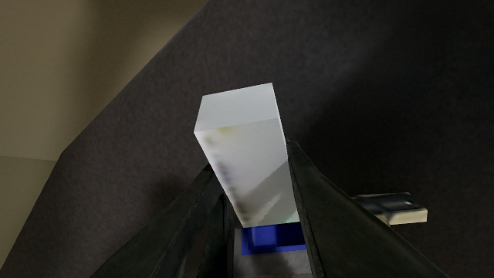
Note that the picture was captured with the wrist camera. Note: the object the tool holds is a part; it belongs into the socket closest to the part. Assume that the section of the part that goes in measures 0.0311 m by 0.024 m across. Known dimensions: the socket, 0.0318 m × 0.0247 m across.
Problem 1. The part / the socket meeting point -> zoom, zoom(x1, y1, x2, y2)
zoom(150, 18, 410, 278)
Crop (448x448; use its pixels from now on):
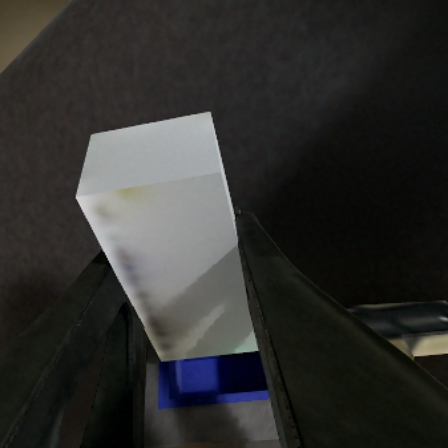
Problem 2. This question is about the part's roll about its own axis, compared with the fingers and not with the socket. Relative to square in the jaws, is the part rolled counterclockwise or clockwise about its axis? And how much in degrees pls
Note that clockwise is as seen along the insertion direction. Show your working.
Across its leading end, its midline runs from (161, 326) to (256, 314)
Square in the fingers, that would run from (161, 326) to (256, 314)
So it's rolled about 0°
Final answer: 0°
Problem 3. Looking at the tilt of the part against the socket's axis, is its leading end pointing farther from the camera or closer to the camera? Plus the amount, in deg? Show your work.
Leading end at (208, 320)
50 mm back along its center line: (178, 204)
If it were straight, that would be at (176, 199)
The difference has a component of 4.4 px closer to the camera
At about 2.61 px/mm, that's 4.4 / 2.61 = 1.7 mm
Its tail end leans asin(1.7 / 50) = 2° that way, so its leading end points farther from the camera
Final answer: farther, 2°
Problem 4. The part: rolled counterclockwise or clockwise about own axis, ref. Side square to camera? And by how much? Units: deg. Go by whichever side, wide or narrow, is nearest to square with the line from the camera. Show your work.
Across its leading end, its midline runs from (161, 326) to (256, 314)
Square to the camera, that would run from (161, 332) to (255, 308)
So it's rolled about 8° clockwise
Final answer: clockwise, 8°
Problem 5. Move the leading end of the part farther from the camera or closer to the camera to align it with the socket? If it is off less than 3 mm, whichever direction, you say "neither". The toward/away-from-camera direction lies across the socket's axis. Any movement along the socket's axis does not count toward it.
closer
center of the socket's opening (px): (215, 357)
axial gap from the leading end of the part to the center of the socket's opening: 15.6 mm
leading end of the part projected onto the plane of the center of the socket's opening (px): (215, 346)
